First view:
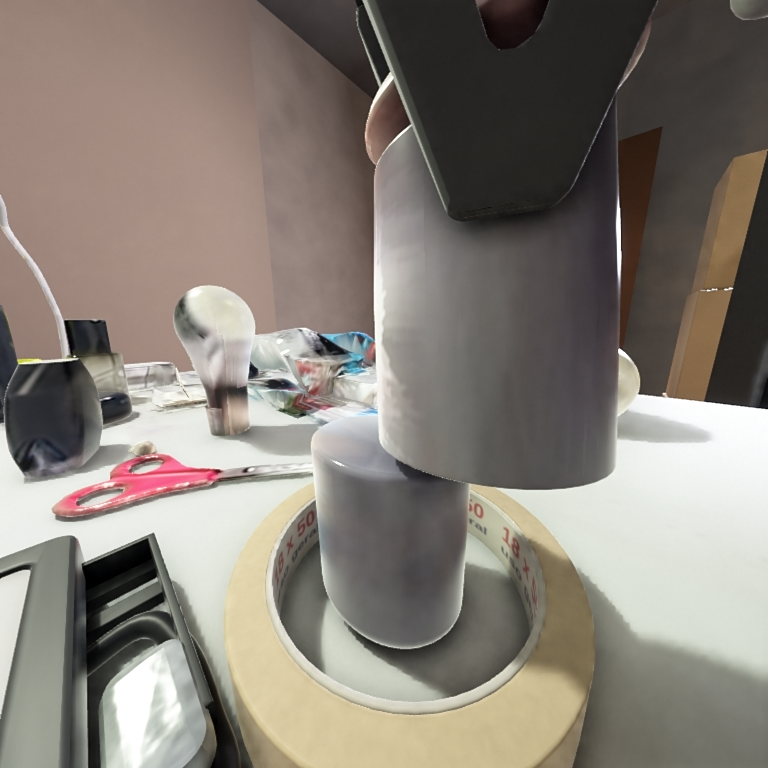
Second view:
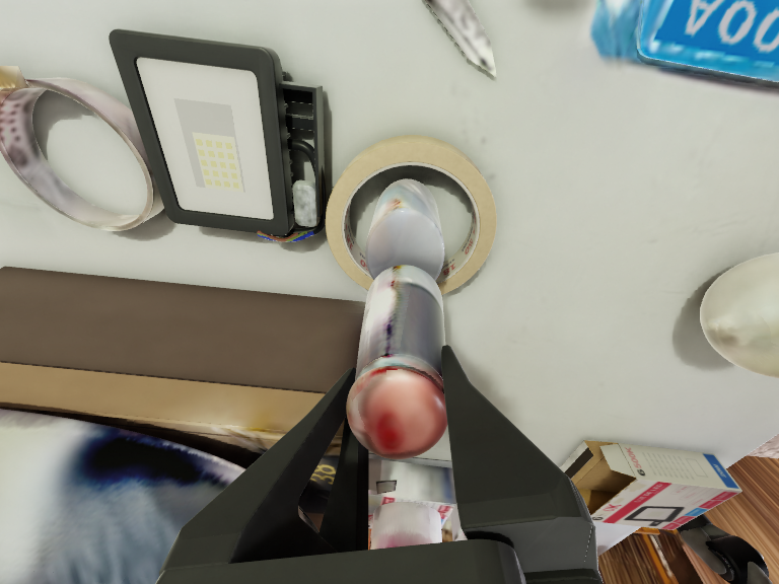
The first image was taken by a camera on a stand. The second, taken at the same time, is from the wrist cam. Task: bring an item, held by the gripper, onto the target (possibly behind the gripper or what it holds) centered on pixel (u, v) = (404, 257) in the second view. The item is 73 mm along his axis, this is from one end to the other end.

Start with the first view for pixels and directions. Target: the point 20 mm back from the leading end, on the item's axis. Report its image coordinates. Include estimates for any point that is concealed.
[477, 354]

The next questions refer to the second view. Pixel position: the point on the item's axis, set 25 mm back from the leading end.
[402, 338]

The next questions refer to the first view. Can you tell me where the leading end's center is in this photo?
[477, 439]

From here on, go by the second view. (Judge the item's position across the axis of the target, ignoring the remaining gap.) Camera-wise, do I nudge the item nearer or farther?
nearer

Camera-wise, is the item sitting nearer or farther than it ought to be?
farther

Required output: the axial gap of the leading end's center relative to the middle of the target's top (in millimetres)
5.7

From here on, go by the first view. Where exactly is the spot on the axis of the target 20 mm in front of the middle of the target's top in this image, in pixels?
[386, 370]

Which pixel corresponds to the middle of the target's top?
[386, 437]

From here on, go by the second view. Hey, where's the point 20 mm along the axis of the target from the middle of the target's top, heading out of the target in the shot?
[403, 280]

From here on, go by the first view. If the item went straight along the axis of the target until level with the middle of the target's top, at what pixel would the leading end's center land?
[476, 462]

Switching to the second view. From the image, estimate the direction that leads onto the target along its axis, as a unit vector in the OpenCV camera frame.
[0.06, -0.59, 0.80]

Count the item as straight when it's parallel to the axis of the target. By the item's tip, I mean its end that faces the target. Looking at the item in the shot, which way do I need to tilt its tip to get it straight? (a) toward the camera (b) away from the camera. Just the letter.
a

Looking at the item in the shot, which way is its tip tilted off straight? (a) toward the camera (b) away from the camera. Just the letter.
b

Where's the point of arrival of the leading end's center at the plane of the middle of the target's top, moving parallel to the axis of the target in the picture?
[404, 300]

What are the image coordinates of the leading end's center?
[404, 306]
